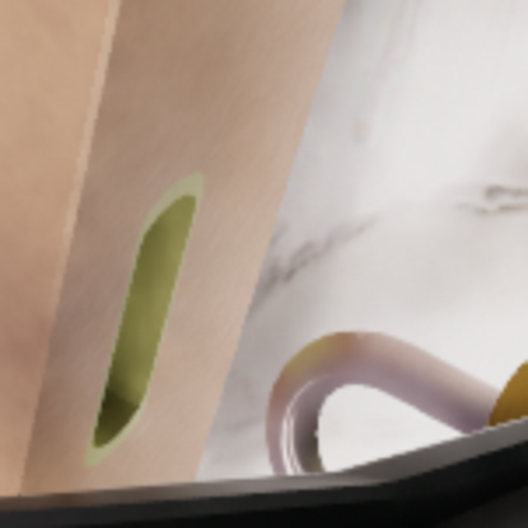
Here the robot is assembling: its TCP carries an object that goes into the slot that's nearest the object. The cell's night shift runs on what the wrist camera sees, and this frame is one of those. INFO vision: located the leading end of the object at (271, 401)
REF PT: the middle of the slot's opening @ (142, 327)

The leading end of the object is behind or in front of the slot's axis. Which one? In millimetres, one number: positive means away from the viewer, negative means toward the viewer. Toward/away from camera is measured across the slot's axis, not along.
0

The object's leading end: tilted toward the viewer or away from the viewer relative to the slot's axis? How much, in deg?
Away, 13.5 deg

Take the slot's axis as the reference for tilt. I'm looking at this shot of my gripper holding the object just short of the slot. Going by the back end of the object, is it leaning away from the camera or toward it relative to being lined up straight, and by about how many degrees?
Toward the camera, 13.5°

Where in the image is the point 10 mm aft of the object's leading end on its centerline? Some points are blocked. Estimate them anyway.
(356, 448)

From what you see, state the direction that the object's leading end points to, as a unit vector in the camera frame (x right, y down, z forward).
[-0.82, -0.46, 0.33]

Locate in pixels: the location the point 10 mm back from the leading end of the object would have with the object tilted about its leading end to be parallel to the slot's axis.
(361, 454)

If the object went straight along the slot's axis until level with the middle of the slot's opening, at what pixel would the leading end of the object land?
(143, 325)

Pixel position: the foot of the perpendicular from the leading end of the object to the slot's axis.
(270, 403)
